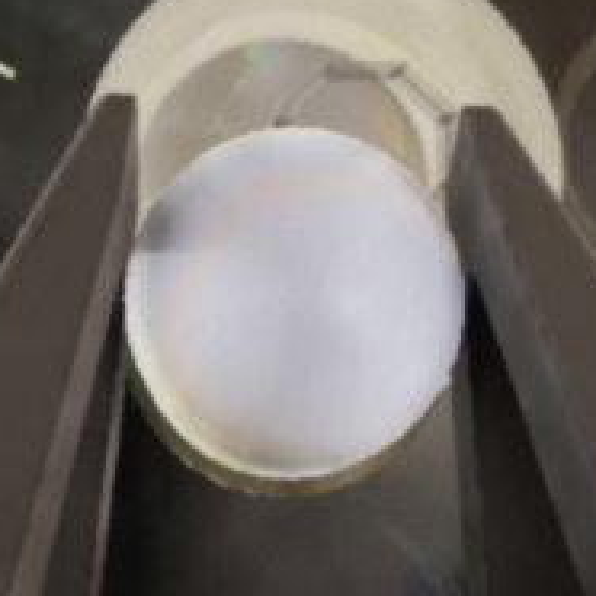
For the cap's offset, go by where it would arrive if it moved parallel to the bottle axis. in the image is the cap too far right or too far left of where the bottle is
too far left

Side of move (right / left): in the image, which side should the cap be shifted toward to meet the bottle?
Right

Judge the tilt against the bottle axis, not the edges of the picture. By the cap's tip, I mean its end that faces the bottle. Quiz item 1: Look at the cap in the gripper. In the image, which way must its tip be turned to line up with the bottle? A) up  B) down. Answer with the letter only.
A

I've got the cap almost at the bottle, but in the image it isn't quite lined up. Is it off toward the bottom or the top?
bottom

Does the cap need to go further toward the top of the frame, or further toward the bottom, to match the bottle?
Further toward the top

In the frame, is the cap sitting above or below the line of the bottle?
Below
